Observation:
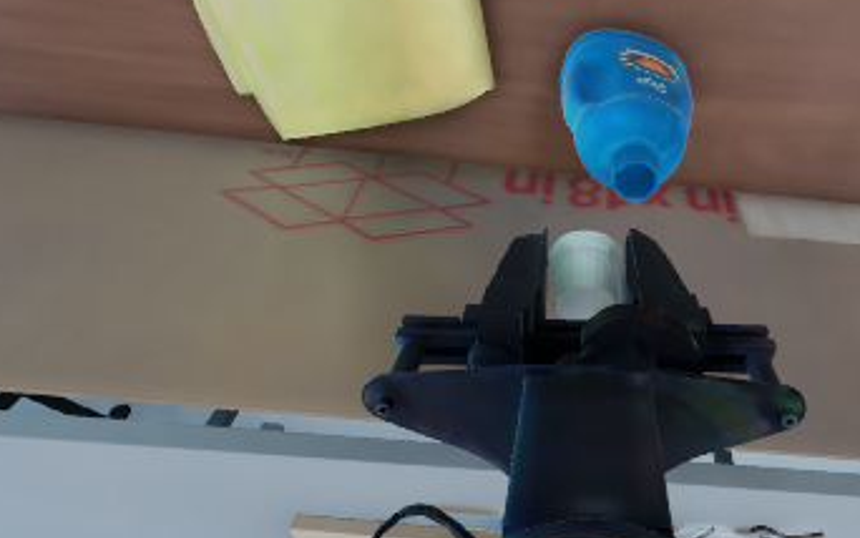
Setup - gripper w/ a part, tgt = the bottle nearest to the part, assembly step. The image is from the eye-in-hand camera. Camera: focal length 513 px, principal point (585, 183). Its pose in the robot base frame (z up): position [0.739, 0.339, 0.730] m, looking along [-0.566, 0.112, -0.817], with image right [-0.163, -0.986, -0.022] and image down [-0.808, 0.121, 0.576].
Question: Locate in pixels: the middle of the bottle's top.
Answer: (635, 181)

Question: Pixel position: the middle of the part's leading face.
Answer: (585, 256)

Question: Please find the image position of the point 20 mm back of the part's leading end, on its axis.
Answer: (585, 298)

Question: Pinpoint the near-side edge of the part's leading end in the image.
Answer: (583, 228)

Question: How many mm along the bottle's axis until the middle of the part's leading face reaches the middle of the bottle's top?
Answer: 36.0 mm

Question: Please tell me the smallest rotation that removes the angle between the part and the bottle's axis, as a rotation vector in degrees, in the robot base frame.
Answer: [-1, 0, 0]

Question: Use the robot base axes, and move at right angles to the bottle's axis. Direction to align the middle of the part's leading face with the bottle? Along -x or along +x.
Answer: +x

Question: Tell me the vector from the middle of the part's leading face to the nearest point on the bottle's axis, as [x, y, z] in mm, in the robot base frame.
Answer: [4.7, -20.6, 0.0]

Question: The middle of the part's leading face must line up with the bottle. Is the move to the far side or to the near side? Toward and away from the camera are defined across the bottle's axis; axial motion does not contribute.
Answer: Near side

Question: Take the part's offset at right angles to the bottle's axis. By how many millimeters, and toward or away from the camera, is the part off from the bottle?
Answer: 6.9 mm away from the camera.

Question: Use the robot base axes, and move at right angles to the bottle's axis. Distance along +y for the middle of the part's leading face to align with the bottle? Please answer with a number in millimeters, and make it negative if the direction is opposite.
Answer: -20.6
